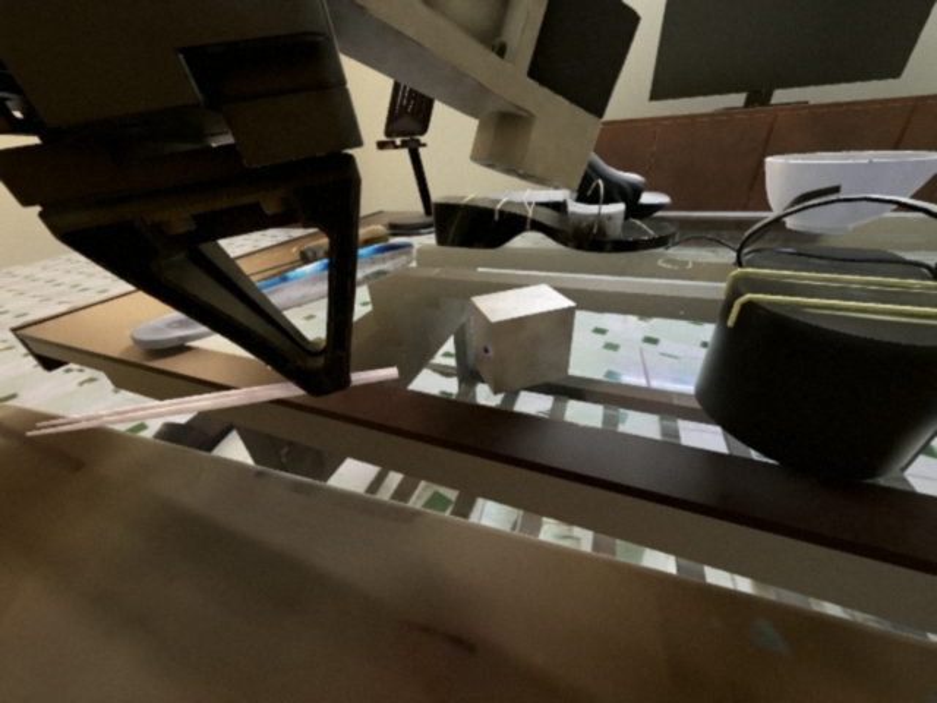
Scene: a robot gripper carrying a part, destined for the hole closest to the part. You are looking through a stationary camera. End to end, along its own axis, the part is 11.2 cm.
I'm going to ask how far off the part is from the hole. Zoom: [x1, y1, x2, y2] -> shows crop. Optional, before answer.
[320, 270, 510, 460]
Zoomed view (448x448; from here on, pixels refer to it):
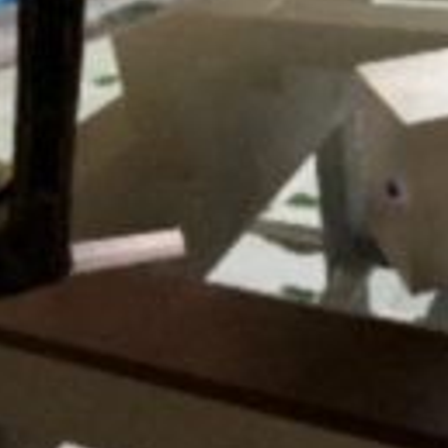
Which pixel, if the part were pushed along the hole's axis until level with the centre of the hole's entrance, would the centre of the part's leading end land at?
[389, 195]
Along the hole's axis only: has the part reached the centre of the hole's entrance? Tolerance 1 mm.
No
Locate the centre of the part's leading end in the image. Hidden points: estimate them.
[182, 241]
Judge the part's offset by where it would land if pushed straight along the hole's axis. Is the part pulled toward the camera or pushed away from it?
pushed
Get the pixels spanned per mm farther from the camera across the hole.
1.6
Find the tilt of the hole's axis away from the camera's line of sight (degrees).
73°
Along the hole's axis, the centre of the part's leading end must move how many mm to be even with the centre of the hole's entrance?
37 mm
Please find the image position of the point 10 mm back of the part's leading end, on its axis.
[121, 251]
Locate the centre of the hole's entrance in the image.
[394, 194]
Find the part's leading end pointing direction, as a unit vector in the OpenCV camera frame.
[0.95, -0.14, 0.28]
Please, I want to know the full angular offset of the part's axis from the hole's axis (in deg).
5°
